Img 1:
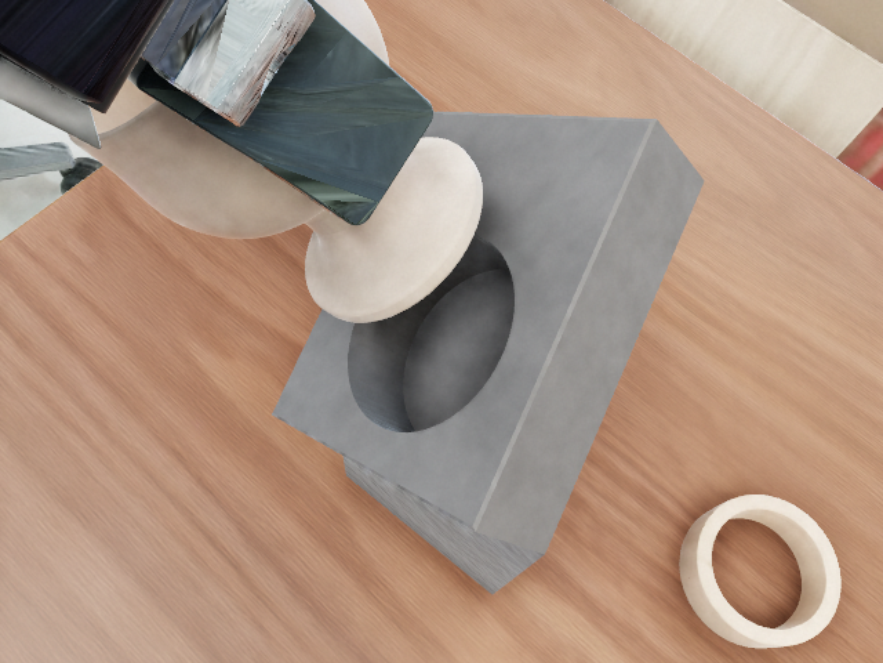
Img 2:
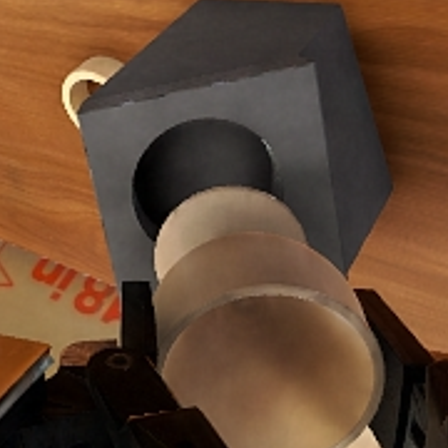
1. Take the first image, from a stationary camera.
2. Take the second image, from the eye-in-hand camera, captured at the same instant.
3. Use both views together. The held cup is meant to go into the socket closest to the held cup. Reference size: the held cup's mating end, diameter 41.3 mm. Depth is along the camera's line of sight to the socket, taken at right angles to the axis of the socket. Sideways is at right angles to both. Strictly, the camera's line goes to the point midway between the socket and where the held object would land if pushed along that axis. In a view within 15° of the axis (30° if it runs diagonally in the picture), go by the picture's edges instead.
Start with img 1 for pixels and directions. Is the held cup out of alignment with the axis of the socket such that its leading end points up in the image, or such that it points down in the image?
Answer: Down

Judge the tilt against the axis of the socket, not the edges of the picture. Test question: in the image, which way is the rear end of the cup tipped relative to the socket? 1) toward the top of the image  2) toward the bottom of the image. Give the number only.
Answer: 1
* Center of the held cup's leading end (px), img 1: x=397, y=234
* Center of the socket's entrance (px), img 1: x=425, y=328
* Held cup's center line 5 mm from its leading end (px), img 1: x=382, y=220
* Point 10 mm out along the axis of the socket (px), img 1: x=393, y=309
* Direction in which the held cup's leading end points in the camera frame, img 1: [0.56, 0.47, 0.68]
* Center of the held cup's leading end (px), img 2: x=229, y=252
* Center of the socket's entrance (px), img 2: x=207, y=192
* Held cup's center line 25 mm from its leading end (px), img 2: x=242, y=300
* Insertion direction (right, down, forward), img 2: [0.06, -0.24, 0.97]
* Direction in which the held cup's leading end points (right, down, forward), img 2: [0.05, -0.36, 0.93]
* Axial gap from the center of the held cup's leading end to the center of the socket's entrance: 15.5 mm
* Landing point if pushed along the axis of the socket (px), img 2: x=223, y=234
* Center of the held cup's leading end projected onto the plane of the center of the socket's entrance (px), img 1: x=445, y=267
